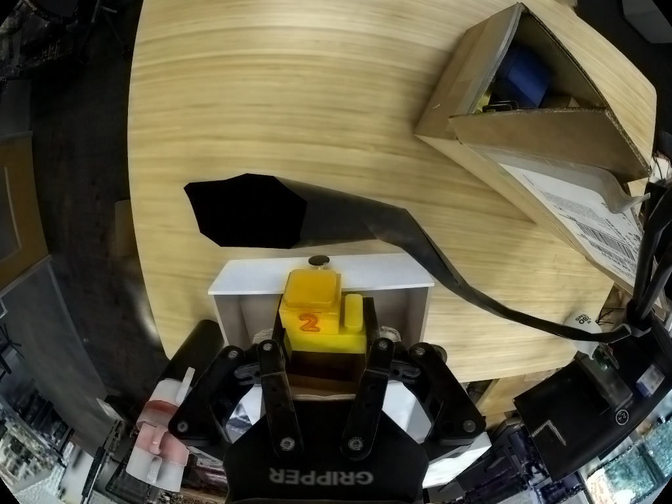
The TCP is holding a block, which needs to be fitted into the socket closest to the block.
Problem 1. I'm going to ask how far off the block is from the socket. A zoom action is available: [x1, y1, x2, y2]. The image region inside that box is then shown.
[230, 260, 390, 420]
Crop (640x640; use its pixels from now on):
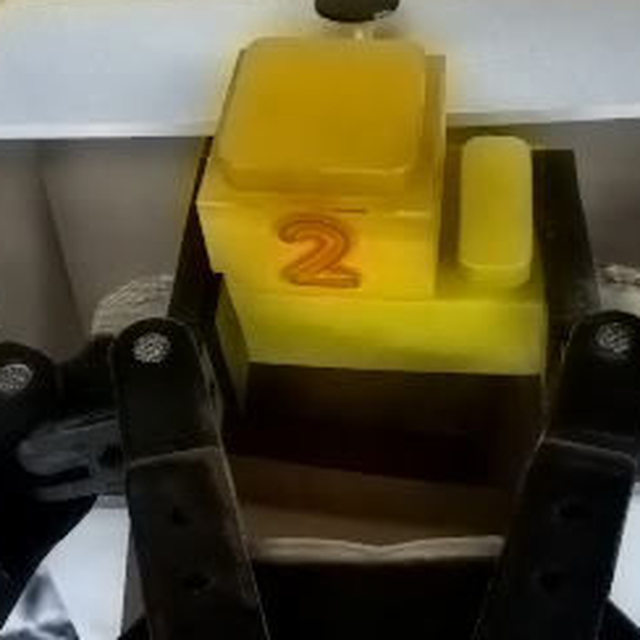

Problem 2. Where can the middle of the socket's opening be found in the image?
x=378, y=397

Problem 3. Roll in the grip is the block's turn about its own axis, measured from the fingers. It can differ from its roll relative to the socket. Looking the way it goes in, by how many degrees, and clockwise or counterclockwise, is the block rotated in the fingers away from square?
It's rotated 4° clockwise away from square.

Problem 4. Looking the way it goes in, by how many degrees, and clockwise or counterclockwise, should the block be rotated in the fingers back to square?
It should be rotated 4° counterclockwise back to square.

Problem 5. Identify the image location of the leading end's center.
x=393, y=290

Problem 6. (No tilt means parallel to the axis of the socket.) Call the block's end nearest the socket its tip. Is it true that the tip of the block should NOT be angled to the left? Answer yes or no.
no

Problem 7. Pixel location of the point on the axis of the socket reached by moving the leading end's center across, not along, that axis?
x=397, y=333

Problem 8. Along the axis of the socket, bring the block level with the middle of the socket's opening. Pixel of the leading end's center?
x=375, y=354

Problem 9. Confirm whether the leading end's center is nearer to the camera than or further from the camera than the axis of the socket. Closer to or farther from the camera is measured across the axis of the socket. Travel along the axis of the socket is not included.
further

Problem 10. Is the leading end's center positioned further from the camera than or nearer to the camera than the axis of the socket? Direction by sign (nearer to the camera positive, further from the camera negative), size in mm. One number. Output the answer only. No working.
-10

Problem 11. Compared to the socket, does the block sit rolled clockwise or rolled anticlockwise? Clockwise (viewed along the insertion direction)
clockwise

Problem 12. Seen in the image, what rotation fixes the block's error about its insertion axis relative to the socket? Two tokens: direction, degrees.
anticlockwise 4

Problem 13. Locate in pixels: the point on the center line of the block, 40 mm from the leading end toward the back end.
x=383, y=116

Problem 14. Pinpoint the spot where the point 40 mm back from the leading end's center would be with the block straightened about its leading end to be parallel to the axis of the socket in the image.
x=452, y=85

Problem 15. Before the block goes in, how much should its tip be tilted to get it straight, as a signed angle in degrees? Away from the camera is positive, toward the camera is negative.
-15°

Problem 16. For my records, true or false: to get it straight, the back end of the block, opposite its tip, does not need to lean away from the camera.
False

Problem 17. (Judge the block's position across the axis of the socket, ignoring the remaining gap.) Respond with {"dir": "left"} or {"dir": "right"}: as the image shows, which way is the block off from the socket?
{"dir": "left"}

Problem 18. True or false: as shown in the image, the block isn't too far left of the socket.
False

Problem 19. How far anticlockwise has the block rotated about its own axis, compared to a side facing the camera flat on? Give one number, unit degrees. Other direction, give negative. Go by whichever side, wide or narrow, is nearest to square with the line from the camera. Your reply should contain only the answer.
-7

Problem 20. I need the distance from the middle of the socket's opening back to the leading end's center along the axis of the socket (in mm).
15 mm
